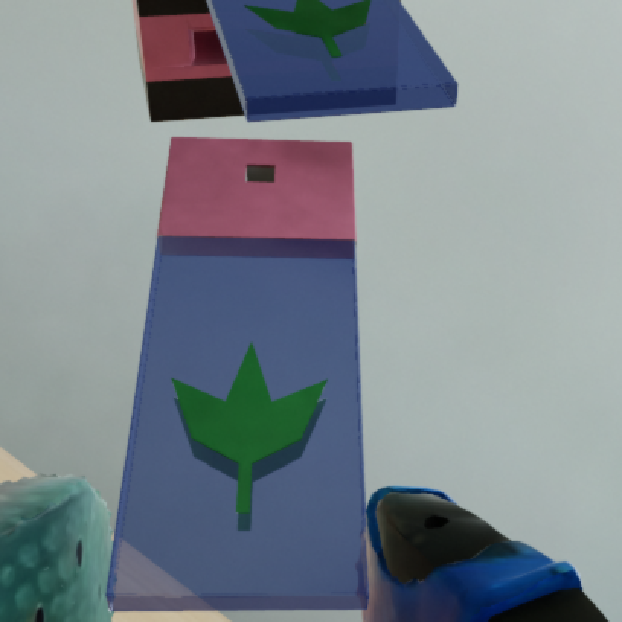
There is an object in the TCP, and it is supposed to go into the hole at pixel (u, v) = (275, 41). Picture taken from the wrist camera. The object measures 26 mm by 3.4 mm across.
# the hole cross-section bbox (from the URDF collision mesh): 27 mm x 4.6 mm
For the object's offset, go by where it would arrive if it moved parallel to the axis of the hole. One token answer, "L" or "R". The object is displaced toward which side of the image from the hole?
L
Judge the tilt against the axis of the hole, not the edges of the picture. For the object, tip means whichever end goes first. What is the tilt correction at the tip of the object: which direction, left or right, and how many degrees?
Left, 12°
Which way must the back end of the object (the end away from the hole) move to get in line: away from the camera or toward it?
Toward it
